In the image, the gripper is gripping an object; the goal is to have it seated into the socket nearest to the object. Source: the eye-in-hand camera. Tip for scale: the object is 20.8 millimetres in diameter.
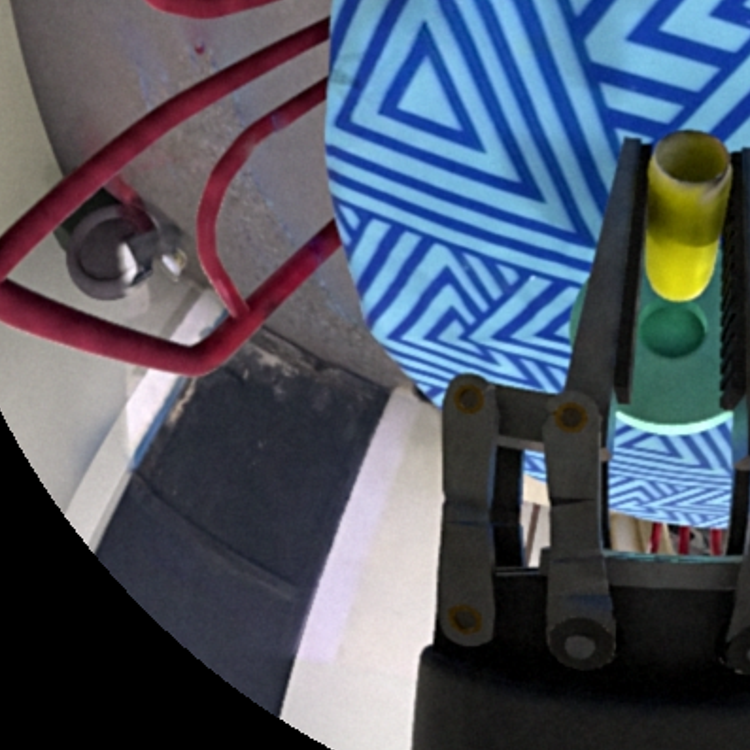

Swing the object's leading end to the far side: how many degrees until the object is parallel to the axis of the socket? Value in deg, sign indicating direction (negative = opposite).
5
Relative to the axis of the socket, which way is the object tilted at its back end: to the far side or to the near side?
Far side
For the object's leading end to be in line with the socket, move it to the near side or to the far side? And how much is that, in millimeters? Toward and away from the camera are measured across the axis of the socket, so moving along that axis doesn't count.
5.5 mm to the near side
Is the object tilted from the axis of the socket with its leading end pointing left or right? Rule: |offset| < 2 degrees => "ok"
Left
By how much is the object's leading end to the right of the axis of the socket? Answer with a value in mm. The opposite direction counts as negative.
2.4
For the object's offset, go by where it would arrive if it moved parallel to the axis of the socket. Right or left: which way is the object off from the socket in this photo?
It's off to the right.
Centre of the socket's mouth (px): [672, 326]
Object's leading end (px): [678, 276]
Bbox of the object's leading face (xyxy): [649, 252, 706, 301]
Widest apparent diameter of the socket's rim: 70 px
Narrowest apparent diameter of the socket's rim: 62 px
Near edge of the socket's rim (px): [672, 358]
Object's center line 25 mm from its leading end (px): [683, 232]
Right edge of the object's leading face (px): [707, 276]
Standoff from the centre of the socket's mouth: 32.3 mm
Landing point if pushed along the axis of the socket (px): [678, 312]
